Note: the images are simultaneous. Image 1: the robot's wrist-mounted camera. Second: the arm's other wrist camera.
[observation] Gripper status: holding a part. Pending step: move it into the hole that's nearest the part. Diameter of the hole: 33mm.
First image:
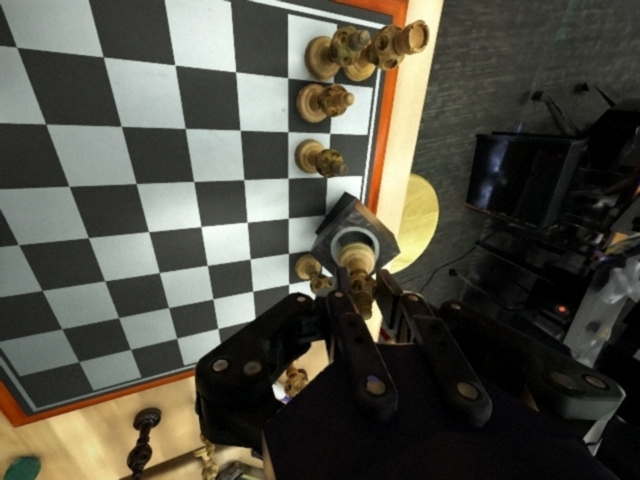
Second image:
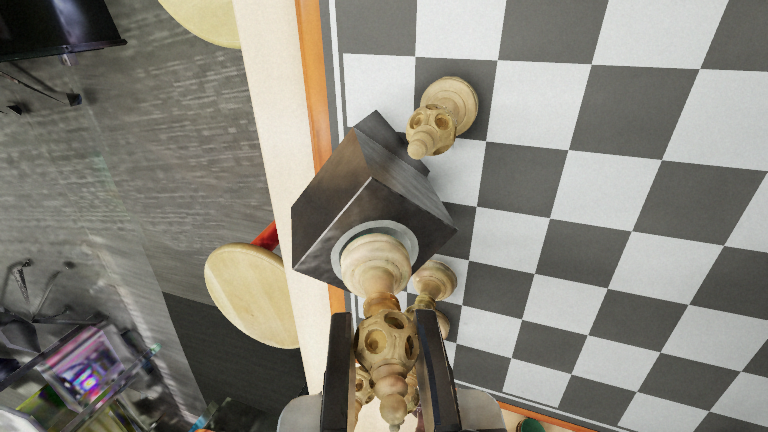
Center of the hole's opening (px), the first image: (354, 249)
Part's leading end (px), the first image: (355, 257)
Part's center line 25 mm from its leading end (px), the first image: (359, 273)
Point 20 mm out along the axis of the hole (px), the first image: (354, 259)
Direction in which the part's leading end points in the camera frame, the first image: [0.04, -0.41, 0.91]
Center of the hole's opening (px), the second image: (375, 256)
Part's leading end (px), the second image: (375, 259)
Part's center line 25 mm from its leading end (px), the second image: (379, 302)
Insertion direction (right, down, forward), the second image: [-0.21, -0.58, 0.78]
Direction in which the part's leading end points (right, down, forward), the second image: [-0.09, -0.53, 0.84]
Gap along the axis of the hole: 6.2 mm
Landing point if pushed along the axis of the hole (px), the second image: (372, 249)
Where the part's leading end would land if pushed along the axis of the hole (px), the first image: (356, 254)

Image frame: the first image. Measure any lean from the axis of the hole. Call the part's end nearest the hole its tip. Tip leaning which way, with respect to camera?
Toward the camera.

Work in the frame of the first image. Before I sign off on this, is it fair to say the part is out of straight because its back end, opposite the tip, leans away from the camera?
Yes

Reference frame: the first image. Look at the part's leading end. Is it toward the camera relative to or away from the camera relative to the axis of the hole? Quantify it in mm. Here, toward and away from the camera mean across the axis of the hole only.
4.1 mm away

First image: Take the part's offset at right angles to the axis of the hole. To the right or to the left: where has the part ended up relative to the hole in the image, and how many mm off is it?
To the right, 1.3 mm

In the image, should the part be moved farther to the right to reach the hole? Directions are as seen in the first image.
No

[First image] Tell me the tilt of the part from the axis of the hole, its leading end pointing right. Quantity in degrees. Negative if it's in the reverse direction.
-7.1

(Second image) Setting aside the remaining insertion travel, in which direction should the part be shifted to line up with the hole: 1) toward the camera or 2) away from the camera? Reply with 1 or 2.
2

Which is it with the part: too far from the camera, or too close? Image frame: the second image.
Too close to the camera, 4.3 mm.
